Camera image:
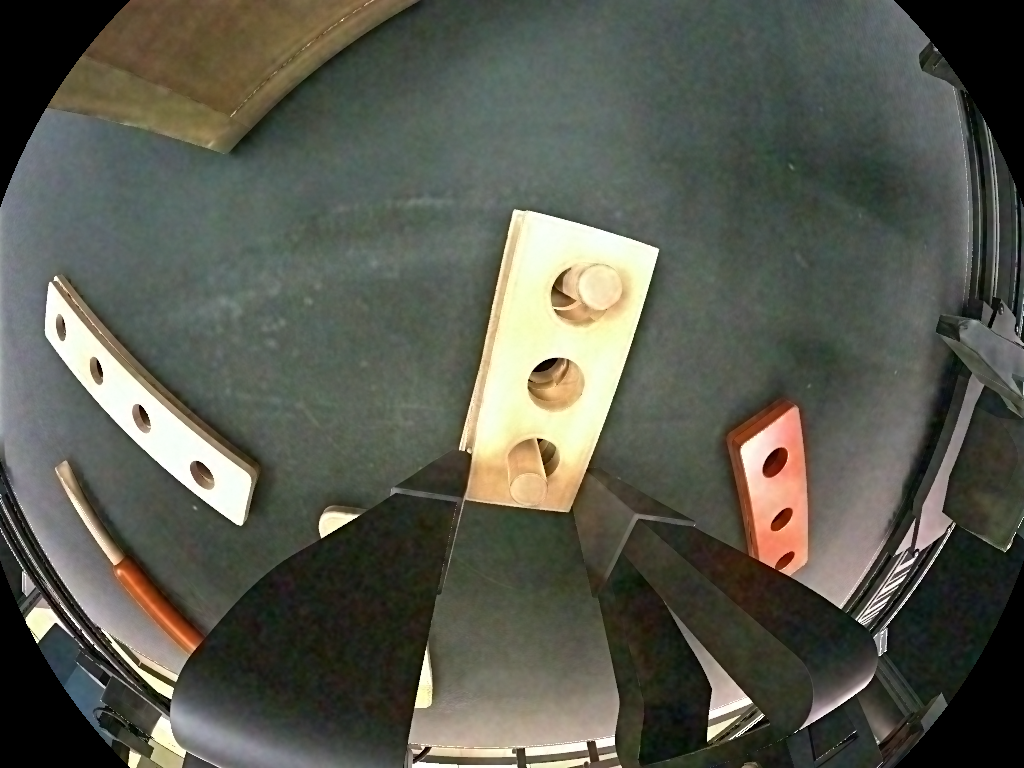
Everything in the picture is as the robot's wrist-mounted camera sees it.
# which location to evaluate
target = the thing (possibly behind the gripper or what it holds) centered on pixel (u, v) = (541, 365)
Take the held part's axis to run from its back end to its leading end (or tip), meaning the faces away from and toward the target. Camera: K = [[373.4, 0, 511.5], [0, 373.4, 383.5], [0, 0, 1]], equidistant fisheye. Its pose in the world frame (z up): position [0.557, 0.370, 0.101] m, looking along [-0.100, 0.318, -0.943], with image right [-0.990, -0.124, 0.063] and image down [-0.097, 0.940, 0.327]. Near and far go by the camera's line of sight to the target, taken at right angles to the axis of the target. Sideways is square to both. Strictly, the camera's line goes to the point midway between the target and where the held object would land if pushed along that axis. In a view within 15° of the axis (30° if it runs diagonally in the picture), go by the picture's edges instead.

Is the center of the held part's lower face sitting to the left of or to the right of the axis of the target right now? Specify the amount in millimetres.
right, 0.4 mm
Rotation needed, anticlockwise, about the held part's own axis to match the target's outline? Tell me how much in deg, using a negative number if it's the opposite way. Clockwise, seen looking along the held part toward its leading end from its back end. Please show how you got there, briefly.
Across its leading end, its midline runs from (488, 367) to (606, 389)
Matched to the target, that would run from (488, 367) to (606, 389)
So it's rolled about 0°
=> 0
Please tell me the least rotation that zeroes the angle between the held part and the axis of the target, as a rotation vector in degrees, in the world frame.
[4, 1, 0]
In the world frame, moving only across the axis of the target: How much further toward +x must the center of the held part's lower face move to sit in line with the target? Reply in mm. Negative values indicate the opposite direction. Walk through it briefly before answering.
Move to the right ≈ -0.4 mm, along [-0.83, -0.56, 0.00]
Move further from the camera ≈ -2.0 mm, along [-0.56, 0.83, 0.00]
x: -0.4 × -0.83 + -2.0 × -0.56 = 1.5 mm
=> 1.5
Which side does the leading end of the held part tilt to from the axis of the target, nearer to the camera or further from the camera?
nearer
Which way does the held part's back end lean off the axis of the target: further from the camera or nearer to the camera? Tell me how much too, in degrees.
further, 4°
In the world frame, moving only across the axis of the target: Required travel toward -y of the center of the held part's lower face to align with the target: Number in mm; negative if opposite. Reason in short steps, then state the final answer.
Move to the right ≈ -0.4 mm, along [-0.83, -0.56, 0.00]
Move further from the camera ≈ -2.0 mm, along [-0.56, 0.83, 0.00]
y: -0.4 × -0.56 + -2.0 × 0.83 = -1.4 mm
=> 1.4
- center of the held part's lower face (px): (550, 378)
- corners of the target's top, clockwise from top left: (512, 207), (634, 239), (562, 492), (458, 477)
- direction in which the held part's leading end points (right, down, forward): [-0.07, -0.39, 0.92]
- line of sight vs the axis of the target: 18°
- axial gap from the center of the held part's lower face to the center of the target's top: 5.0 mm
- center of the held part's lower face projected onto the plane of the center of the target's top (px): (546, 372)
